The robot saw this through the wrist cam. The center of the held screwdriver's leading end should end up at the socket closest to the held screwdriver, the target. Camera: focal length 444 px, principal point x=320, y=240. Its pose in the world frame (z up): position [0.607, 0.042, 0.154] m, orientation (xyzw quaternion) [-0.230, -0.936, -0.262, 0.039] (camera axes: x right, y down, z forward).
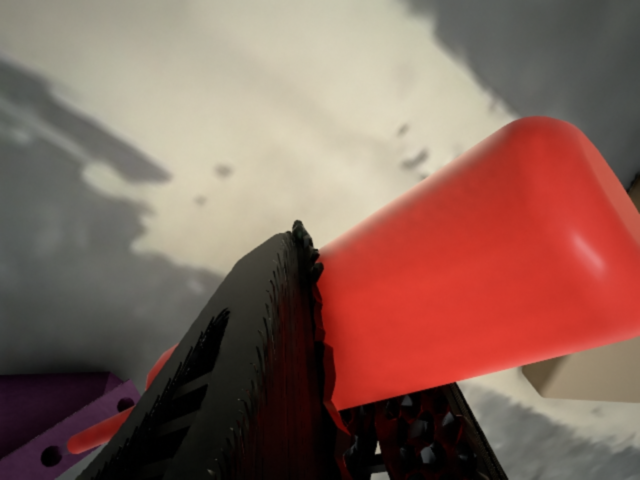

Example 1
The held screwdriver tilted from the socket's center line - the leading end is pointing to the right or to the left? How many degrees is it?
1.2° left
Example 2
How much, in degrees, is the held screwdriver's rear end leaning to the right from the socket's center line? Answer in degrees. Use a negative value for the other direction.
1.2
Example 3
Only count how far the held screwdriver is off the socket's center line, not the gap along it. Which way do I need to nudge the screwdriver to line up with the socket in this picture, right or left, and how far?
Right, 1.6 mm
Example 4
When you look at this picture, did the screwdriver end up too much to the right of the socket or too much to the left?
left
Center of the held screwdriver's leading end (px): x=63, y=450
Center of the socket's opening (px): x=51, y=456
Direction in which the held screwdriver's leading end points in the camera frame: [-0.67, 0.43, 0.61]
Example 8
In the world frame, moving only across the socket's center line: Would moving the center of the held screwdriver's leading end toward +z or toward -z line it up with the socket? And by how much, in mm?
0.8 mm -z
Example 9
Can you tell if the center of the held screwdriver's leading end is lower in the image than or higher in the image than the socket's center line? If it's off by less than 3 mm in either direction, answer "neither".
neither
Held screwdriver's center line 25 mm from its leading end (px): x=88, y=438
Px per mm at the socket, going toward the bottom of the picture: 3.1
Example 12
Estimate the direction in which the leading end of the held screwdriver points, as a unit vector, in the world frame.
[0.81, 0.36, -0.45]
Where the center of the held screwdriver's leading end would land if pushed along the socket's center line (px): x=46, y=457
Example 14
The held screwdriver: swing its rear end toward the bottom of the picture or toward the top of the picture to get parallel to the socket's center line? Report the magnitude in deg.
0.4° down
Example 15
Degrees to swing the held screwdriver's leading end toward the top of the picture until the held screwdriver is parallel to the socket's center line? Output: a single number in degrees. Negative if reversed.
0.4
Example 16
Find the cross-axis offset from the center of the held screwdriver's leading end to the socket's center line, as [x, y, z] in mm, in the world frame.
[-1.0, 1.1, -0.8]
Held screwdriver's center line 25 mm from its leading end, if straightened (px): x=86, y=439
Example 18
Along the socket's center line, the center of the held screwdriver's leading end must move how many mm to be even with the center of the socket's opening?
Can't tell exactly when looking along the axis: roughly 6 to 28 mm. A side view would settle it.
